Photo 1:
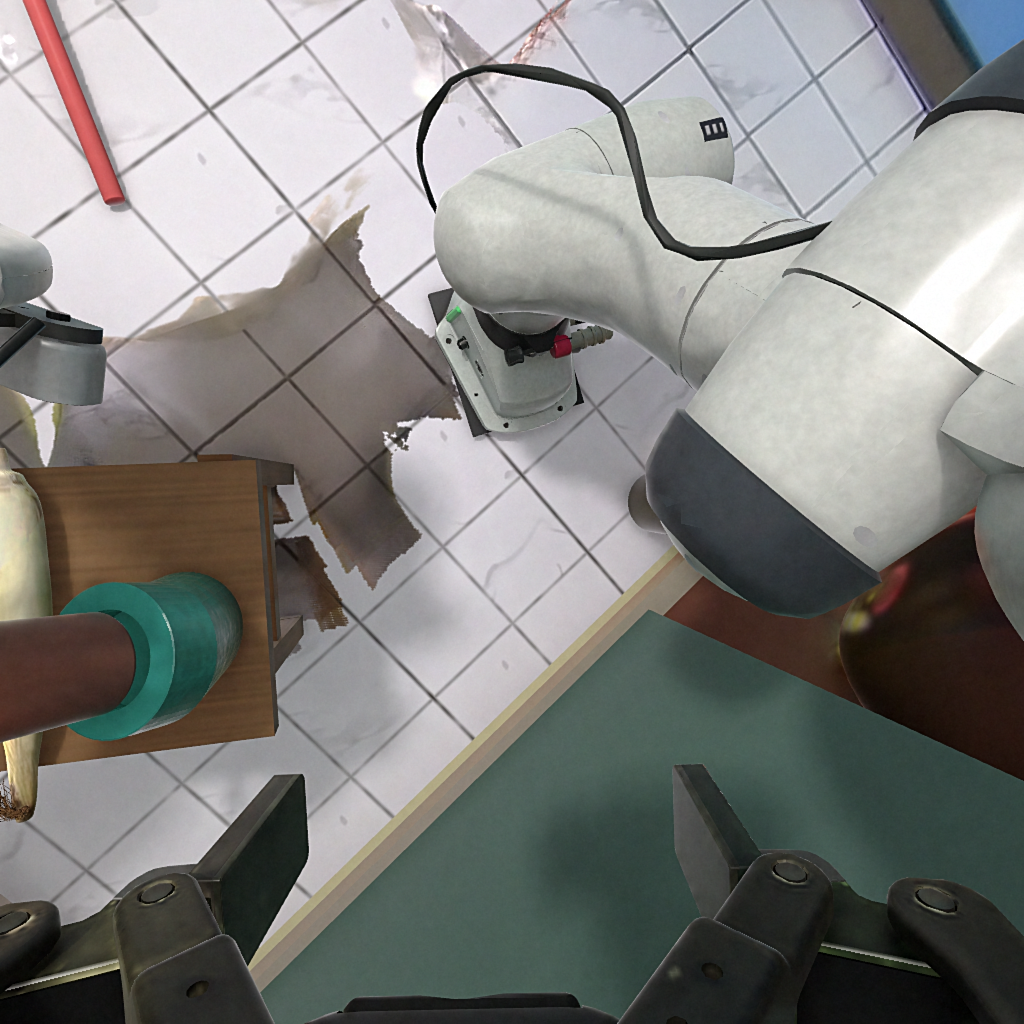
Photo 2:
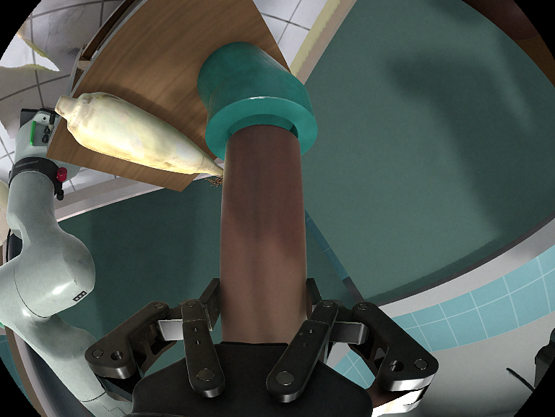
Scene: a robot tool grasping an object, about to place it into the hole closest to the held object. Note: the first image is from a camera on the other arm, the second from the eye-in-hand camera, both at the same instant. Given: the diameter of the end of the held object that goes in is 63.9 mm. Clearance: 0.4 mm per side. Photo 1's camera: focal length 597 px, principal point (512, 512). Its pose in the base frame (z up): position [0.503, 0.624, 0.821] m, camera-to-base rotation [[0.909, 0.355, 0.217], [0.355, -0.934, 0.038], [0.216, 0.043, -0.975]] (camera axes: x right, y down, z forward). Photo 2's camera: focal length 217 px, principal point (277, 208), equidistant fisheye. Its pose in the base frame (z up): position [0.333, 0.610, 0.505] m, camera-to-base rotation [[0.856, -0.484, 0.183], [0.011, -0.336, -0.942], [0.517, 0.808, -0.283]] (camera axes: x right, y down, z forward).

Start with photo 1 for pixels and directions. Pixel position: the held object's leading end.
(99, 662)
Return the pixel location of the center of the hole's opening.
(106, 660)
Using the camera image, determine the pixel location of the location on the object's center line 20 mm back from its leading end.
(67, 668)
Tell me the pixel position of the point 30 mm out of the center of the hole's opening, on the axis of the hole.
(63, 666)
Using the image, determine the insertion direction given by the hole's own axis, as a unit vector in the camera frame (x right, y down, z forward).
[0.20, 0.12, 0.97]
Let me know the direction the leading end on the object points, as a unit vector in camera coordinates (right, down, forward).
[0.29, 0.07, 0.95]
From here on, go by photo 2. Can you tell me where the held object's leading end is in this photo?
(263, 144)
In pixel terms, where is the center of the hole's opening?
(261, 139)
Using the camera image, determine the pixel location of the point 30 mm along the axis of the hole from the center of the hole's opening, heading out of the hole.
(264, 168)
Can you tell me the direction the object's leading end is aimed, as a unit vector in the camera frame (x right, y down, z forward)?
[-0.02, -0.97, 0.26]
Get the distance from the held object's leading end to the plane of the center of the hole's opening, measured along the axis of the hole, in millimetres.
5.8 mm
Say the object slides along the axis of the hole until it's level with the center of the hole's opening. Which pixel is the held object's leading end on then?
(262, 139)
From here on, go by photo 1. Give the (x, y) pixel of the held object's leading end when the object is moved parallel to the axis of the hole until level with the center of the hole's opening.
(107, 661)
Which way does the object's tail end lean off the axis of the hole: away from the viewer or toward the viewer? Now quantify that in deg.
away, 5.8 degrees
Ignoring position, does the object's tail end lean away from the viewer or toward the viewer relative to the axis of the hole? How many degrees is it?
away, 5.8 degrees
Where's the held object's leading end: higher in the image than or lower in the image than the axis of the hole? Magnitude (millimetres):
lower, 0.7 mm
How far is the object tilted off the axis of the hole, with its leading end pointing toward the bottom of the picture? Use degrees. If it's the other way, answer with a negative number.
-1.9
